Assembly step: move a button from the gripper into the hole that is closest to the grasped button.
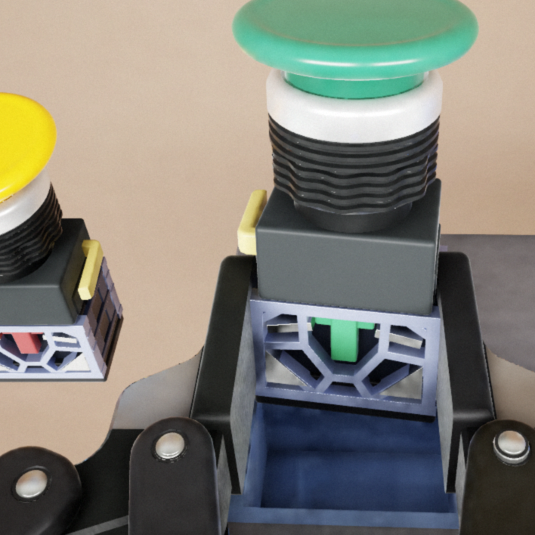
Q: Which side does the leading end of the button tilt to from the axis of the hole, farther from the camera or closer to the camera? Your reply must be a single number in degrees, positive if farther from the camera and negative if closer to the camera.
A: -8
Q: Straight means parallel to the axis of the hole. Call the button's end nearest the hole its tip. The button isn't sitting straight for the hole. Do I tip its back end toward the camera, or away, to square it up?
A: Toward
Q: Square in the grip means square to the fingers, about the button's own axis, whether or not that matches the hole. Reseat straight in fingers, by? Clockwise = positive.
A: -8°
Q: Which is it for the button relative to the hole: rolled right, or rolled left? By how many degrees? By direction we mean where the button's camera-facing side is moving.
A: Left, 6°
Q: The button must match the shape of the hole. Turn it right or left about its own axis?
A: Right
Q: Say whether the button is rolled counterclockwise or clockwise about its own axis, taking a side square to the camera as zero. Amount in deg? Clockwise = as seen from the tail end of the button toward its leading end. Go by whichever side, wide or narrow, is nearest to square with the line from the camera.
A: Clockwise, 8°
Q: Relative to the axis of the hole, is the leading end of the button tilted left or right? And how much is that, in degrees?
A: Left, 1°
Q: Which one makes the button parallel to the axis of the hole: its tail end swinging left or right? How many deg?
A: Left, 1°
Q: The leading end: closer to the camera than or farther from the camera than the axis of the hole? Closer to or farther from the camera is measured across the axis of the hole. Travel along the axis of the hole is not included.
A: Farther
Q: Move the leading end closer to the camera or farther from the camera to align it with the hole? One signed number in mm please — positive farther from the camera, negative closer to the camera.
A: -9.4
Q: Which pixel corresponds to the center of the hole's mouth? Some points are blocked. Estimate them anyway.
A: (352, 443)
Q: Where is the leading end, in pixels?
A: (351, 375)
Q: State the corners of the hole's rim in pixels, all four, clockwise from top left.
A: (260, 384), (450, 388), (461, 513), (241, 507)
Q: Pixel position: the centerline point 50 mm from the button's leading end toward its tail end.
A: (353, 157)
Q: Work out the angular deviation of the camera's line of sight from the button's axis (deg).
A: 48°
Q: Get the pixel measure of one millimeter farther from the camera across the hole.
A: 4.3
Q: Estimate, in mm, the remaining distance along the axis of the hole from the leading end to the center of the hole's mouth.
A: 9.1 mm
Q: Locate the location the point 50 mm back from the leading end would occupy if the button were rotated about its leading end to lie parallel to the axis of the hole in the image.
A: (347, 177)
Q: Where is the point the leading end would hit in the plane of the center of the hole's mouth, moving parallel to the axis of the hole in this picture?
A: (351, 404)
